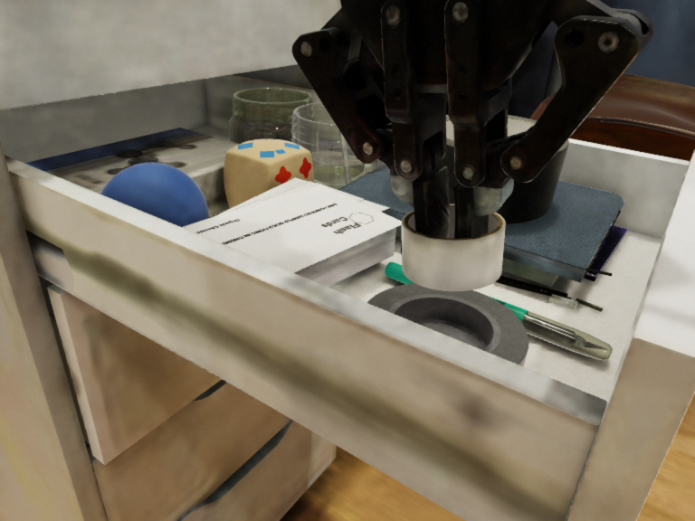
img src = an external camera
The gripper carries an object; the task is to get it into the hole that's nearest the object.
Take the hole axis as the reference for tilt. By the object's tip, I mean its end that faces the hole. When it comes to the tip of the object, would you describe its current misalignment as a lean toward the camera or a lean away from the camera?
Toward

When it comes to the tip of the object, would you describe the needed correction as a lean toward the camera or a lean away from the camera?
Away

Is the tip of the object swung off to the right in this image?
Yes.

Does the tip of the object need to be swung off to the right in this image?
No.

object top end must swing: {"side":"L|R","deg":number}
{"side":"R","deg":6}
